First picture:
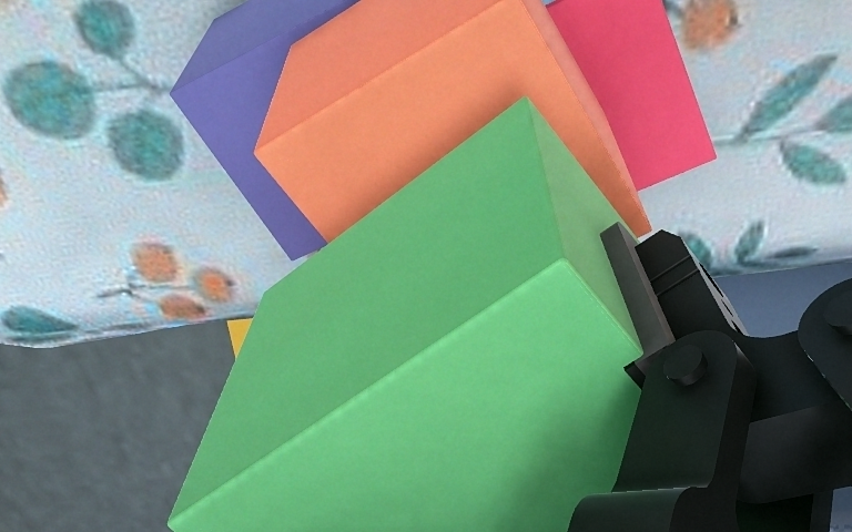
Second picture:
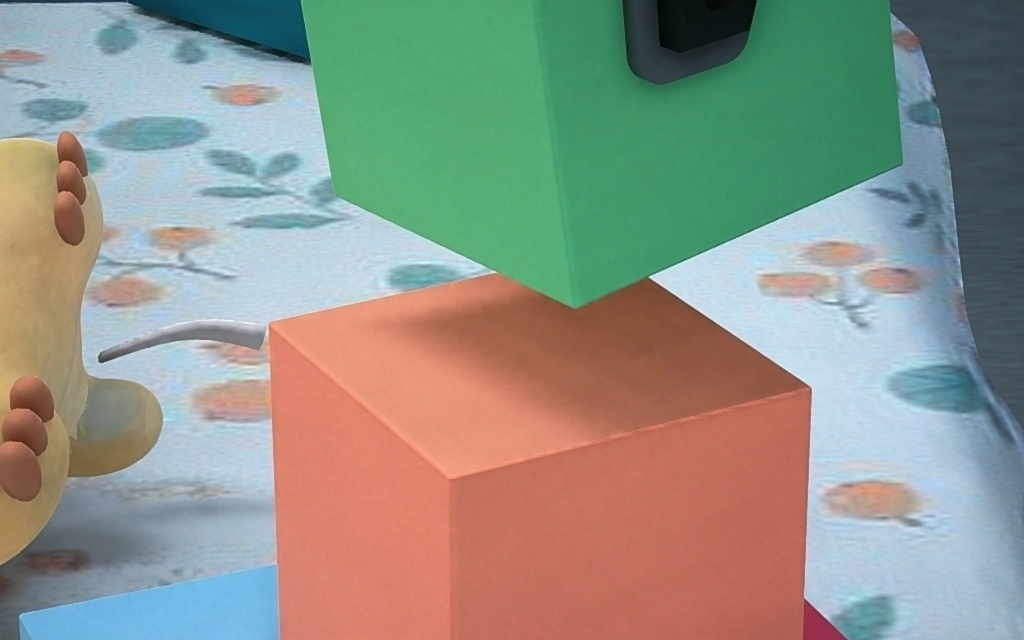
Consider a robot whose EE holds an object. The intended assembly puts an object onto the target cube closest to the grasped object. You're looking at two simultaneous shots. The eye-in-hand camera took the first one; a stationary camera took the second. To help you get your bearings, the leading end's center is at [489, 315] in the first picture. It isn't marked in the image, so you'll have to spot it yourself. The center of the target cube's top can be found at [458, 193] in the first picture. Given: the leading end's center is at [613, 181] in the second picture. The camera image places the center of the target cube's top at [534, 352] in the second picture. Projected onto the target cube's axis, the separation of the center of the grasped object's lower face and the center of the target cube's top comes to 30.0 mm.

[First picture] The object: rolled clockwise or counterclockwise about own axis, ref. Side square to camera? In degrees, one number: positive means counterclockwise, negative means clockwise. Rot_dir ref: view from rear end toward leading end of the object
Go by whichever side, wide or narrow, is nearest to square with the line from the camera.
34
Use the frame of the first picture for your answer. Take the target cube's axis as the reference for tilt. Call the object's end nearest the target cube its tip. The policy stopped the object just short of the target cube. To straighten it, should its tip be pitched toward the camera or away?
Its tip should be pitched toward the camera.
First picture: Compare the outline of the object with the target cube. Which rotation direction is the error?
Counterclockwise
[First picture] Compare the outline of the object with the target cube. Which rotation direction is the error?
Counterclockwise
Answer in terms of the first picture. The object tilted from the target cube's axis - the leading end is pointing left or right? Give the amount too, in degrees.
right, 1 degree
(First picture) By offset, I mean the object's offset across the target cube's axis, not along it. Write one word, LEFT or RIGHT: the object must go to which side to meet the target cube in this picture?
LEFT
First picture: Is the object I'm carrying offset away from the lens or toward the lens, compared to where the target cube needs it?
It's offset away from the lens.
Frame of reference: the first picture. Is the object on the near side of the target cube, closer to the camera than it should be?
No
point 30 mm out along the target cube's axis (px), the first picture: [463, 265]
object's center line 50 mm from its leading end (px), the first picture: [497, 466]
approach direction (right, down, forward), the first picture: [0.00, -0.57, 0.82]
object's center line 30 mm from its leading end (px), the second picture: [592, 17]
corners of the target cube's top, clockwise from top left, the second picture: [264, 319], [607, 245], [816, 387], [448, 477]
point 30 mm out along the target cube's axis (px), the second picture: [534, 192]
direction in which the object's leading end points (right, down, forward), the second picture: [0.13, 0.89, 0.43]
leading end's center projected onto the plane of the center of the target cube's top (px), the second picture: [611, 340]
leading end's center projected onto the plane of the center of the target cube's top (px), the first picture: [481, 240]
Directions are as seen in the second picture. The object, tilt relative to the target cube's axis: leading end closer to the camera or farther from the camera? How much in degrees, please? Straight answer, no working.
farther, 2 degrees
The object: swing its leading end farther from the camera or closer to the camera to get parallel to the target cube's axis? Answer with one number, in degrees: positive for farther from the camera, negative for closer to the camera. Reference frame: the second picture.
-2
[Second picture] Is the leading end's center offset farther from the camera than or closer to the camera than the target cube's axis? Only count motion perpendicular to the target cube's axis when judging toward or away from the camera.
farther
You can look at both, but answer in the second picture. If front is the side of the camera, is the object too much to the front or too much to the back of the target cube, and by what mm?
Too much to the back, 5.3 mm.
